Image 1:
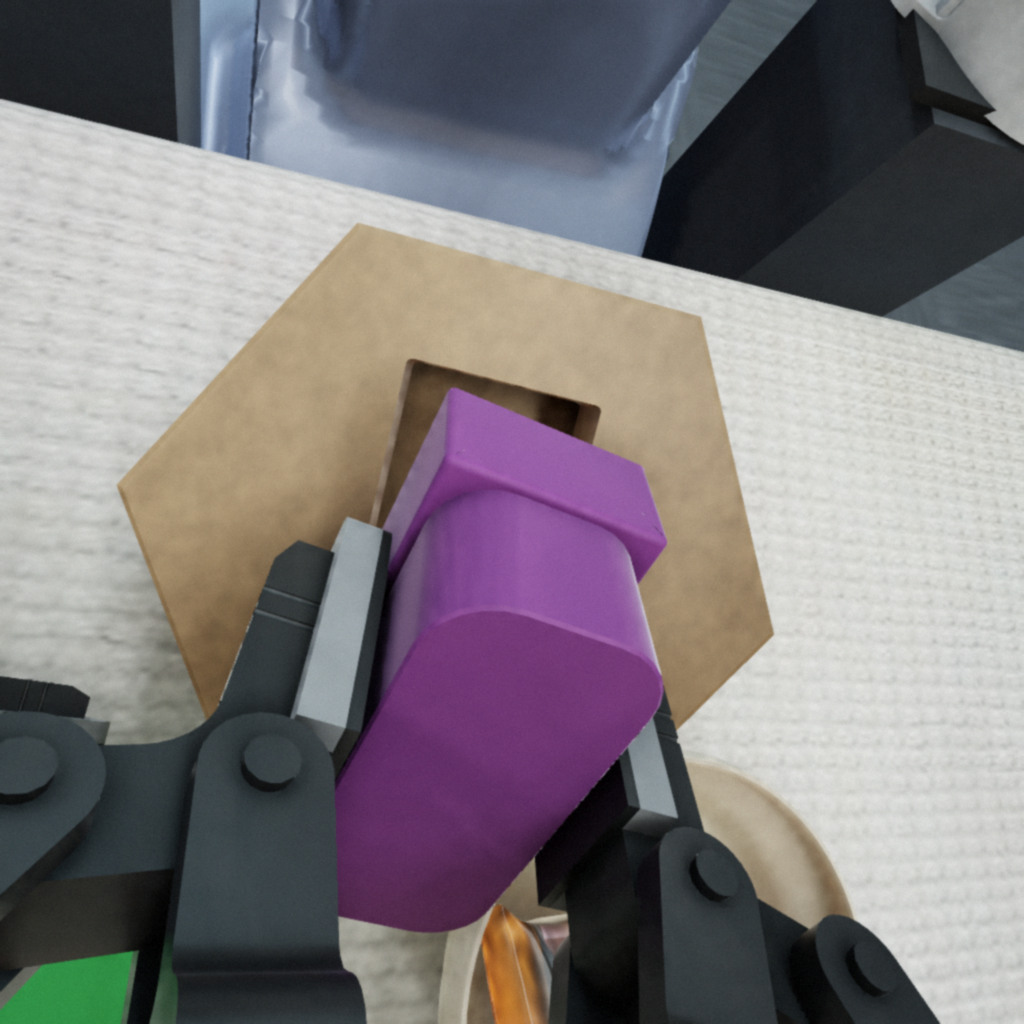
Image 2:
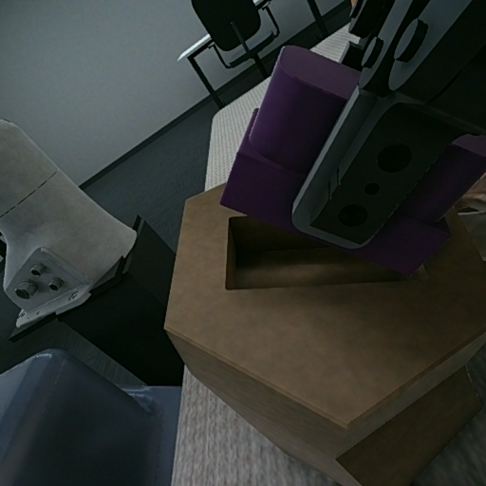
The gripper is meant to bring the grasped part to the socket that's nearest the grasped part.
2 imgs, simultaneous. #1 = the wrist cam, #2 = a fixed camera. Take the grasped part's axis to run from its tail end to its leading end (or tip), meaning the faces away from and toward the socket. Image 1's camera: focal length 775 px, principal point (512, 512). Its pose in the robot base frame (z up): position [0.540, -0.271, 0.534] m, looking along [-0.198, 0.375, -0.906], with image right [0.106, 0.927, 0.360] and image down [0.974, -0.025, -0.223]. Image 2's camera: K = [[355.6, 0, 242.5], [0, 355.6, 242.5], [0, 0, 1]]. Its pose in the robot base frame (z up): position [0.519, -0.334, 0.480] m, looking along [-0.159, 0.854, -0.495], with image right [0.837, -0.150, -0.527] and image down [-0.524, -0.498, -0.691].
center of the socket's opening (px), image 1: (461, 564)
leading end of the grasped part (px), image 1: (461, 586)
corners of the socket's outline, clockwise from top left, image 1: (407, 357), (602, 407), (510, 752), (325, 715)
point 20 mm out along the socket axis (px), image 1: (462, 593)
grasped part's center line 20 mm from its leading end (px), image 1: (459, 679)
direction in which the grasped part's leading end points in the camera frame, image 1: [-0.04, -0.57, 0.82]
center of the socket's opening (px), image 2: (317, 244)
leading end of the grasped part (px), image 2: (318, 210)
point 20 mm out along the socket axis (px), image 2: (320, 205)
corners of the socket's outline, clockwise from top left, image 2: (228, 217), (399, 204), (429, 279), (224, 290)
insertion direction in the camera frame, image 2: [0.11, 0.65, 0.75]
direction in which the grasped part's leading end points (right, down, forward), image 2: [-0.31, 0.67, 0.67]
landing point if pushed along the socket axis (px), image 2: (316, 245)
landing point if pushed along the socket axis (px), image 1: (460, 560)
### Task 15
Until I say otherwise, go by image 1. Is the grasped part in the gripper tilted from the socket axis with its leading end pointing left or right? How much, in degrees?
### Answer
2 degrees right
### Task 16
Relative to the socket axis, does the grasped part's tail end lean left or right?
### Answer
left
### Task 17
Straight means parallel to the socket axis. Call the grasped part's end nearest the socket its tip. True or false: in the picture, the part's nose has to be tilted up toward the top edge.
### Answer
False
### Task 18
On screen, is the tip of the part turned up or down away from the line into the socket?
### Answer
up
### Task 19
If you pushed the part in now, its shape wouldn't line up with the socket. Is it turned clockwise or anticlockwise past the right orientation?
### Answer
It's turned clockwise past it.
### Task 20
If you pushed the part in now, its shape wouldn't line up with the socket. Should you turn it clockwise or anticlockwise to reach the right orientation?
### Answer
Turn it anticlockwise.
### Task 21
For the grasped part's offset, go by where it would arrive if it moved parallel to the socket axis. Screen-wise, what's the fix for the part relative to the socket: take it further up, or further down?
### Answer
Take it further down on the screen.
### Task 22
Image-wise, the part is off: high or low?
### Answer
High
